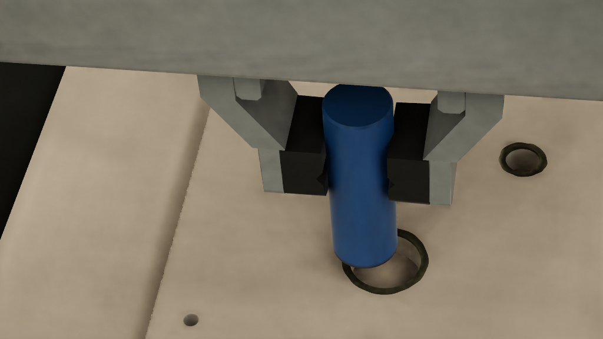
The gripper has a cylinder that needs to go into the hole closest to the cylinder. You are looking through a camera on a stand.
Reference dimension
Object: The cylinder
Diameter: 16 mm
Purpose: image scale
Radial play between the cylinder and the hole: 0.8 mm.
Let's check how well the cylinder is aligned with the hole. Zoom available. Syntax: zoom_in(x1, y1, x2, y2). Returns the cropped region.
zoom_in(210, 9, 540, 339)
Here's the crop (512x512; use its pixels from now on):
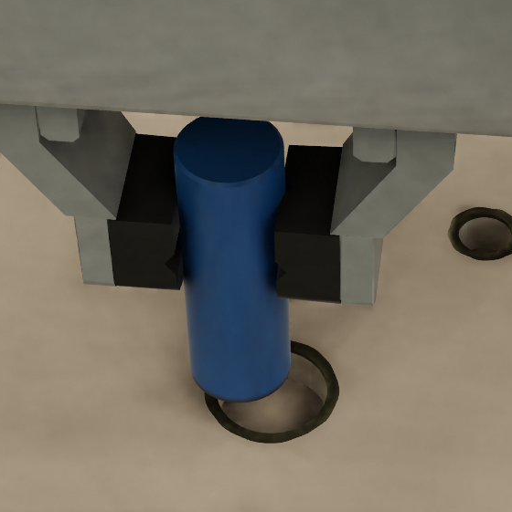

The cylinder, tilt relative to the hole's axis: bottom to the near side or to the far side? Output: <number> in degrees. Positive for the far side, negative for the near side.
-1

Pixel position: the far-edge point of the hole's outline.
(269, 347)

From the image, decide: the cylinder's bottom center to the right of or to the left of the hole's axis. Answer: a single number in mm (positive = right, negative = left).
-5

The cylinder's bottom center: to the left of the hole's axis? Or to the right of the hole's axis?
Left

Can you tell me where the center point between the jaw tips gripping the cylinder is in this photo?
(235, 268)

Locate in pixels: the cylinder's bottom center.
(240, 365)

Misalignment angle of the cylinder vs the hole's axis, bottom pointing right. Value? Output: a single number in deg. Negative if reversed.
0

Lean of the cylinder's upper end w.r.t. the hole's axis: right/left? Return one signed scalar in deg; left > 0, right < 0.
0

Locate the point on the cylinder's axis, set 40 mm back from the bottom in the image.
(231, 189)

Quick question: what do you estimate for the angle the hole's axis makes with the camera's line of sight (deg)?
39°

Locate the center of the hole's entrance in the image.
(271, 389)

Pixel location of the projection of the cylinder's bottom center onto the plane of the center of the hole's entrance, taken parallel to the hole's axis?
(242, 397)

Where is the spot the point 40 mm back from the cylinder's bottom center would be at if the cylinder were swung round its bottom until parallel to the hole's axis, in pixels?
(230, 191)

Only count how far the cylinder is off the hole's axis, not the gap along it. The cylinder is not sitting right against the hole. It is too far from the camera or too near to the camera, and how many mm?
Too near to the camera, by 1 mm.

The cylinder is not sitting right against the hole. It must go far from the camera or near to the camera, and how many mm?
Far from the camera, by 1 mm.

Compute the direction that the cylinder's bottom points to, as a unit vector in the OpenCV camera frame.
[0.06, 0.68, 0.73]

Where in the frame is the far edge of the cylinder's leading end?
(238, 328)

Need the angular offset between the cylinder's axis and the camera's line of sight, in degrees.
40°

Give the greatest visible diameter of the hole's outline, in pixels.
111 px

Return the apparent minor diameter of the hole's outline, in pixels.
85 px
